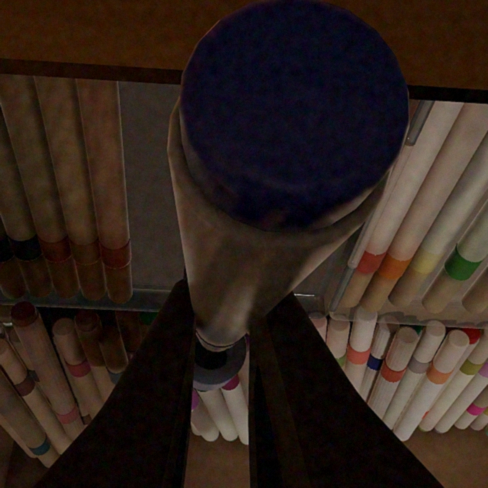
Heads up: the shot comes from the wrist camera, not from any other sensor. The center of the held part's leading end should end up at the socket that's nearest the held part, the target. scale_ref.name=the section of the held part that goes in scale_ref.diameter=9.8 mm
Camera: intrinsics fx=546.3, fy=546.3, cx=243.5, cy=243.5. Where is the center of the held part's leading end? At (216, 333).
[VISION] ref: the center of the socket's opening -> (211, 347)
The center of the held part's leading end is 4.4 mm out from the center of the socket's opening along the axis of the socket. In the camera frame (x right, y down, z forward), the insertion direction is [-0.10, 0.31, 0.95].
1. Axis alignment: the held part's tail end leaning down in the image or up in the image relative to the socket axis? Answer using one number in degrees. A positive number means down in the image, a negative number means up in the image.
5
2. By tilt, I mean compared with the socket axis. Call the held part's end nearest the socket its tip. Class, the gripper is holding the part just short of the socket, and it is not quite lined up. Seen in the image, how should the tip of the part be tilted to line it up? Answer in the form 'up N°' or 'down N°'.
down 5°
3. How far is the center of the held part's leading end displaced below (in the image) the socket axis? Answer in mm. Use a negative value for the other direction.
-3.3
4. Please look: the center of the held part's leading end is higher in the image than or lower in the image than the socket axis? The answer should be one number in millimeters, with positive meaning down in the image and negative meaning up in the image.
-3.3
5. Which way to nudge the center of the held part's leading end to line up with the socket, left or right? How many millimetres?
left, 1.1 mm
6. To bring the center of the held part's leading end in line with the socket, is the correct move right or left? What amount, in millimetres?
left, 1.1 mm
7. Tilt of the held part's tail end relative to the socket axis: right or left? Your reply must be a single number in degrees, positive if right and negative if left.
-2
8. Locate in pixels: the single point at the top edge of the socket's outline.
(211, 326)
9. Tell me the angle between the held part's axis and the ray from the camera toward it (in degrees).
4 degrees
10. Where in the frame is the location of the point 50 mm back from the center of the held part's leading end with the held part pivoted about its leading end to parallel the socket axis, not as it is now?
(231, 289)
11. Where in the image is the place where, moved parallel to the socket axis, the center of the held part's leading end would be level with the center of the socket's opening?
(215, 335)
